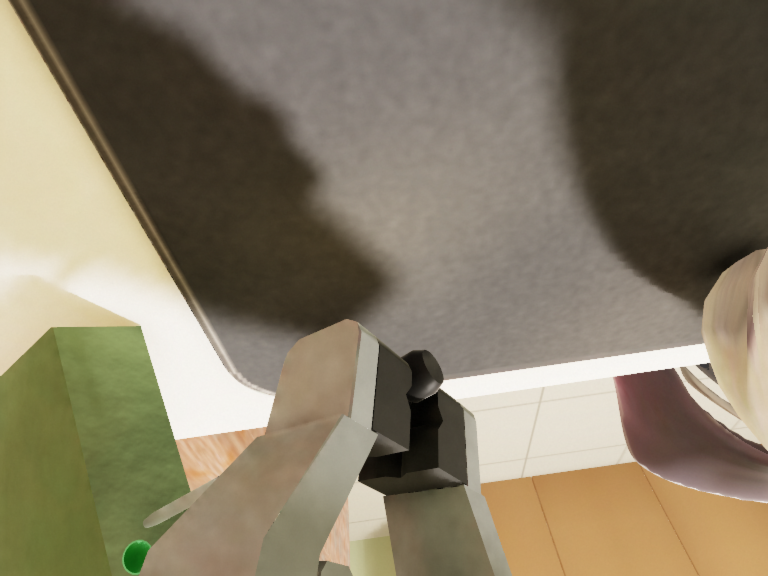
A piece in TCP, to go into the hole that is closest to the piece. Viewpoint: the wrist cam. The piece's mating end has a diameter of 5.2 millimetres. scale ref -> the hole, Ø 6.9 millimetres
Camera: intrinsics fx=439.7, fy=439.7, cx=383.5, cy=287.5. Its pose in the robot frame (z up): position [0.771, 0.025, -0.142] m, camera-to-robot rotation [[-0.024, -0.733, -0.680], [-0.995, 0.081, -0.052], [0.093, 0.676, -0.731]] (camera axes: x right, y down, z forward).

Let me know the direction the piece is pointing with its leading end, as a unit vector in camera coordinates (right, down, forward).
[-0.79, 0.51, 0.34]

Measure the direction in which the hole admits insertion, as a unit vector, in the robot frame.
[-0.61, 0.79, 0.00]

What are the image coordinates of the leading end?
(143, 525)

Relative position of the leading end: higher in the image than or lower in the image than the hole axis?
Higher

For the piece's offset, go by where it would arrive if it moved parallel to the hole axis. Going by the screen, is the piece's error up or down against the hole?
The error is up on the screen.

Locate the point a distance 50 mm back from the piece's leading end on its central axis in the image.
(285, 447)

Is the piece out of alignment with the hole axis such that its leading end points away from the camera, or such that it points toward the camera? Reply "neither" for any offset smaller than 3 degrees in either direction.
neither

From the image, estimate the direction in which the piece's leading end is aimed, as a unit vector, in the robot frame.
[-0.59, 0.81, 0.02]

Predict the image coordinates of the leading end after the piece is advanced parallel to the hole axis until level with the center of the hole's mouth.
(136, 529)

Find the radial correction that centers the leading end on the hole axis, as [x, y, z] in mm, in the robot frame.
[-2.0, -1.5, 5.9]

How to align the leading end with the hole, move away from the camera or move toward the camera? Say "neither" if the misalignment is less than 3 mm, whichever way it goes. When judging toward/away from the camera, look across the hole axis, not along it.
neither

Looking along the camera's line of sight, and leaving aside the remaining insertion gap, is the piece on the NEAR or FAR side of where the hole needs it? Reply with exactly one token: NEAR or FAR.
FAR

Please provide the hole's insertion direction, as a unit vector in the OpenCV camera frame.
[-0.77, 0.51, 0.37]

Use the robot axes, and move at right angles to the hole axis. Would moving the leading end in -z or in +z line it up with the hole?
+z

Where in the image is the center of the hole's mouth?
(138, 556)

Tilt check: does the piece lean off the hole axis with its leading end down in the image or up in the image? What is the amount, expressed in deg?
0 degrees

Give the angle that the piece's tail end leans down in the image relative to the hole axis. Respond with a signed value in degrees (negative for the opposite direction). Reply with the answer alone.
0

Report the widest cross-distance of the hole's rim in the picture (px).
32 px

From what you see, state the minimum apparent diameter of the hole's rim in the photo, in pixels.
26 px

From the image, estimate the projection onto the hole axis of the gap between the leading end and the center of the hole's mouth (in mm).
3.3 mm
